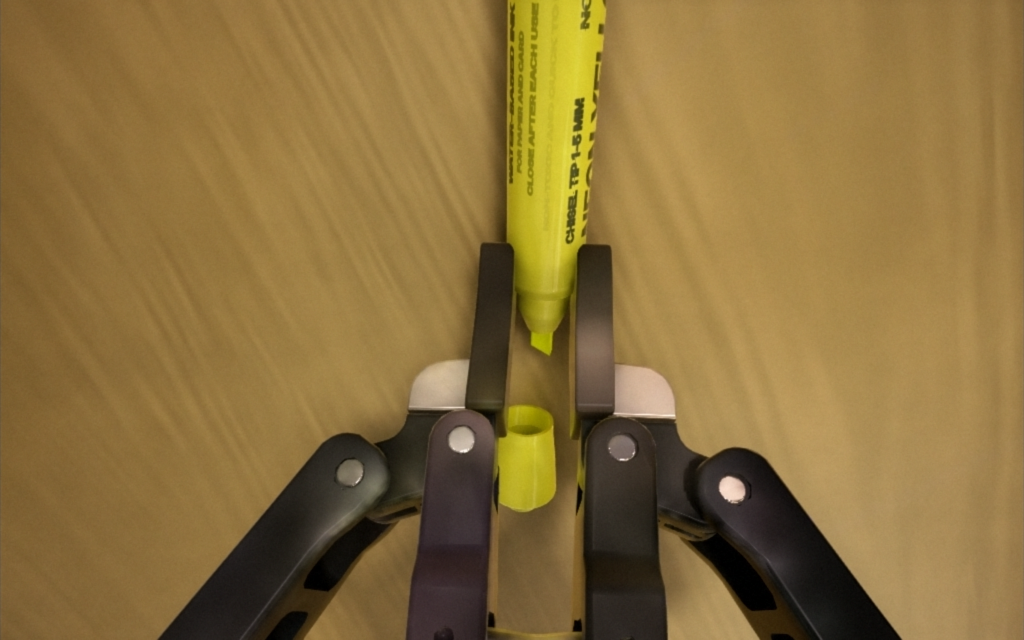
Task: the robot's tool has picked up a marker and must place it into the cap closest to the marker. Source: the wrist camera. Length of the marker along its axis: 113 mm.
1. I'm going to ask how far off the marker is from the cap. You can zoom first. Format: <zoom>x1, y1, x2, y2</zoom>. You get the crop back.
<zoom>380, 200, 680, 500</zoom>
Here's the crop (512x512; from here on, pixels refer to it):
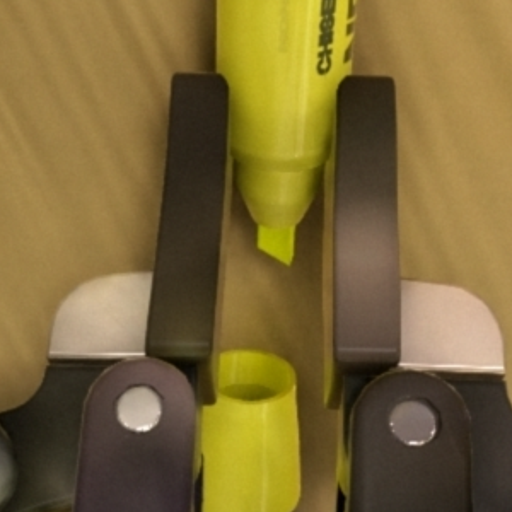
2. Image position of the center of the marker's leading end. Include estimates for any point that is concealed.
[281, 258]
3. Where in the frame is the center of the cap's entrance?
[248, 375]
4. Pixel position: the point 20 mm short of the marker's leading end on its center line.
[287, 140]
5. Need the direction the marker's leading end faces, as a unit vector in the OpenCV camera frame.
[-0.01, 0.81, 0.58]
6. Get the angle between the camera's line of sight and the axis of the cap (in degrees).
55
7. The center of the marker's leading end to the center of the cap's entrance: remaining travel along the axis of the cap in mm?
23 mm
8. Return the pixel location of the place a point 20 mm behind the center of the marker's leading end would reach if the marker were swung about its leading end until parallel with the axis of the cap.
[289, 128]
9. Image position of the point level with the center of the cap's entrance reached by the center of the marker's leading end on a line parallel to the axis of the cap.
[273, 389]
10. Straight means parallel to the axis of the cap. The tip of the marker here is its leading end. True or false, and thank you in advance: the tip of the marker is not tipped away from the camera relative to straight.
False
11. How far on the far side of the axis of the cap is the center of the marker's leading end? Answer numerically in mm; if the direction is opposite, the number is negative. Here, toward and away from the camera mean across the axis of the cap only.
-3
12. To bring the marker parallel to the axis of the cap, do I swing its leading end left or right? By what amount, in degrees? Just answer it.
1° left
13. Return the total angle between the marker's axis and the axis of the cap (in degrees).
10
